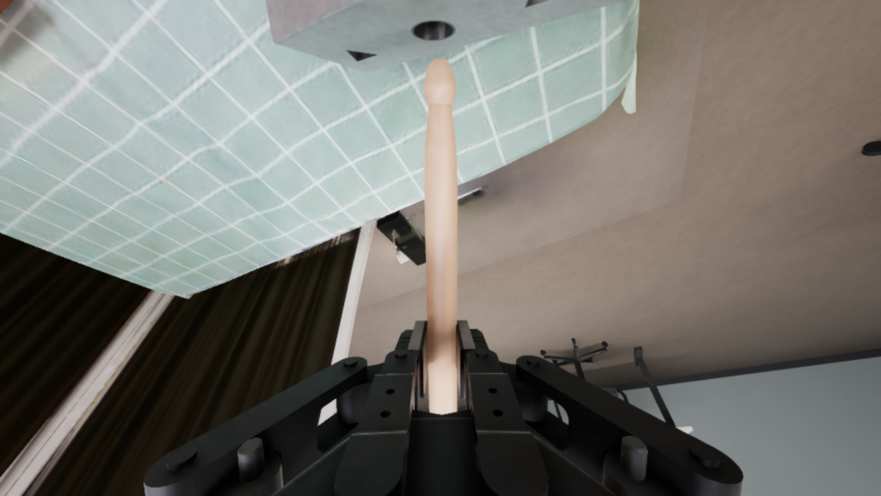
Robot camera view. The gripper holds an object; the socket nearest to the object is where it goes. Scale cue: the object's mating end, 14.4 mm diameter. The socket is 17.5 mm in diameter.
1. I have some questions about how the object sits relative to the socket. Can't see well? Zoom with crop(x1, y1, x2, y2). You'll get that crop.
crop(270, 0, 540, 270)
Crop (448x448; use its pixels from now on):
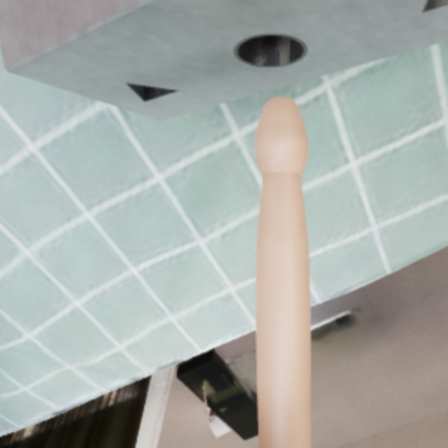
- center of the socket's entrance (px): (270, 51)
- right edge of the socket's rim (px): (303, 50)
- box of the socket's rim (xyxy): [237, 35, 303, 65]
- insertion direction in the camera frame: [-0.02, -0.95, -0.30]
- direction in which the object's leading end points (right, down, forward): [-0.01, -0.98, -0.21]
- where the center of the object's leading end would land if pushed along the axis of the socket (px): (279, 41)
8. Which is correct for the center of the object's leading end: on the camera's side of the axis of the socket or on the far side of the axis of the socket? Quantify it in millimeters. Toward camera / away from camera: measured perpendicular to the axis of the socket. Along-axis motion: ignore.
camera's side, 5.4 mm
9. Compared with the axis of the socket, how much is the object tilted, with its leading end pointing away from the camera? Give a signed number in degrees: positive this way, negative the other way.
5.2
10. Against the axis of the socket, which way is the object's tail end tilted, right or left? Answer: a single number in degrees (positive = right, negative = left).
-0.7
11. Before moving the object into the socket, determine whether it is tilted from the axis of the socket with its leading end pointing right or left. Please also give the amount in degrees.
right, 0.7°
